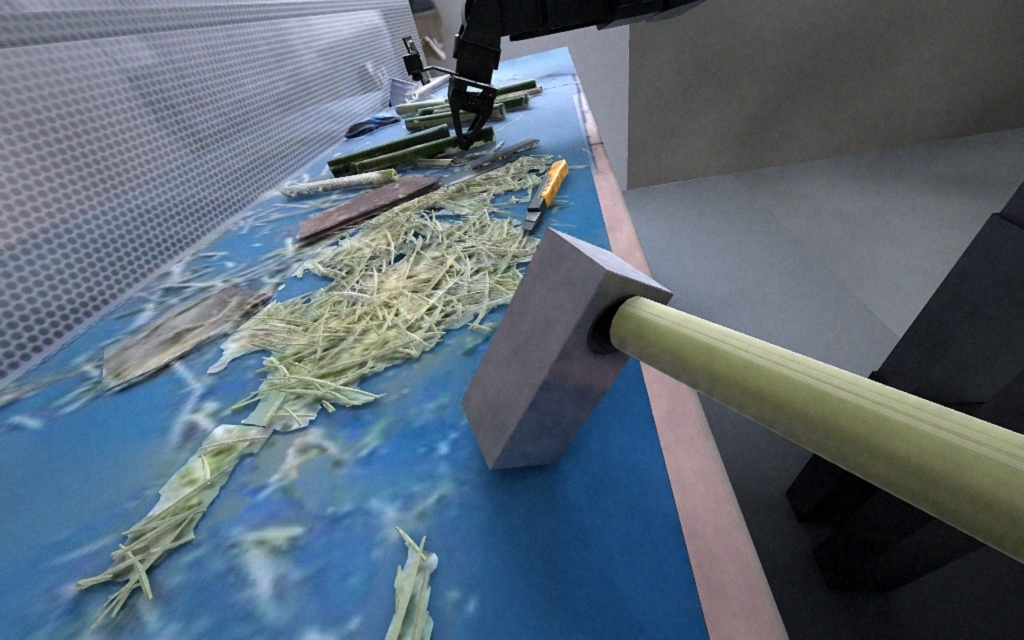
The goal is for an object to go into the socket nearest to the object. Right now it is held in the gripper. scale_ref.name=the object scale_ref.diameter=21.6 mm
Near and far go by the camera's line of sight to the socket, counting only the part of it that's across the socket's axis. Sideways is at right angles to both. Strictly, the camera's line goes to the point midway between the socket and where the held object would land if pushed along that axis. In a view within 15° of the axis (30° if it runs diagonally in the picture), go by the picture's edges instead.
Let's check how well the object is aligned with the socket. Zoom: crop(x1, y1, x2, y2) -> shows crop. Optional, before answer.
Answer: crop(490, 180, 860, 550)
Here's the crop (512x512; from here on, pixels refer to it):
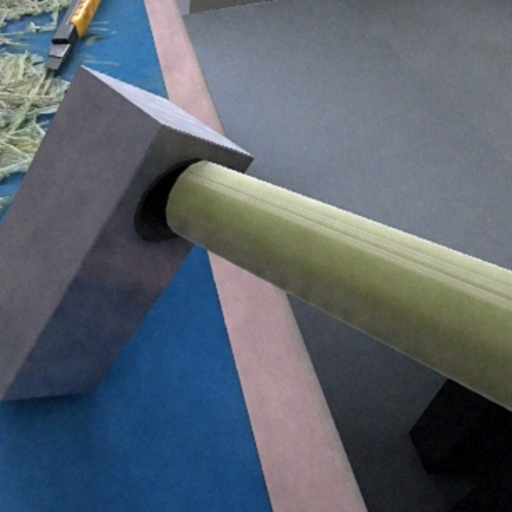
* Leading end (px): (193, 198)
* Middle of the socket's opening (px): (176, 202)
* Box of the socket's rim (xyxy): [139, 163, 213, 238]
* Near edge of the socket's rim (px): (155, 184)
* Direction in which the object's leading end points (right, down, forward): [-0.55, -0.35, 0.76]
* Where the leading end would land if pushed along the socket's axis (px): (186, 191)
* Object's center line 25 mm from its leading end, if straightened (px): (263, 255)

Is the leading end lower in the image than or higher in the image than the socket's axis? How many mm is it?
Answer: 3.9 mm higher

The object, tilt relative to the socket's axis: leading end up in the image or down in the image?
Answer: Down

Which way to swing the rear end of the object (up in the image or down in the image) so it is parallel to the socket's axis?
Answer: Down
